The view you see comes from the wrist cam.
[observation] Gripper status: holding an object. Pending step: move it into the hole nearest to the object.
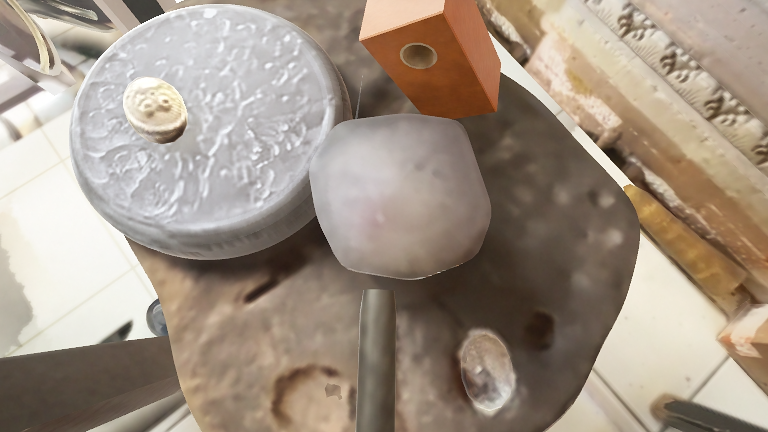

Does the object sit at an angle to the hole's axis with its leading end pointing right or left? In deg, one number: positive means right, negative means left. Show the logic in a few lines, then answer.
Leading end at (378, 290)
30 mm back along its center line: (375, 412)
If it were straight, that would be at (358, 410)
The difference has a component of 16.9 px right
At about 4.0 px/mm, that's 16.9 / 4.0 = 4.2 mm
Its tail end leans asin(4.2 / 30) = 8° that way, so its leading end points left
Answer: -8
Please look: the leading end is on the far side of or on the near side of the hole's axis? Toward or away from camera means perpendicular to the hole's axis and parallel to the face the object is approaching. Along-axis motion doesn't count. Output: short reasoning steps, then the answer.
Leading end at (378, 290), hole at (418, 56)
Gap along the axis ≈ 76.8 mm
Pushed straight in, it lands at (417, 52)
Its miss has a component of 3.4 px to the near side
Scale that way ≈ 2.12 px/mm
Offset = 3.4 / 2.12 = 1.6 mm
Answer: near side
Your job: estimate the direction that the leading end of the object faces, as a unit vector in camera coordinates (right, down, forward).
[0.02, -0.97, 0.26]
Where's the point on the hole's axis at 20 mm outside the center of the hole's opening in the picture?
(409, 109)
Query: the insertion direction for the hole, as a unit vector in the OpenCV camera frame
[0.16, -0.95, 0.25]
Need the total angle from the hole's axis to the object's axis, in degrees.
8°
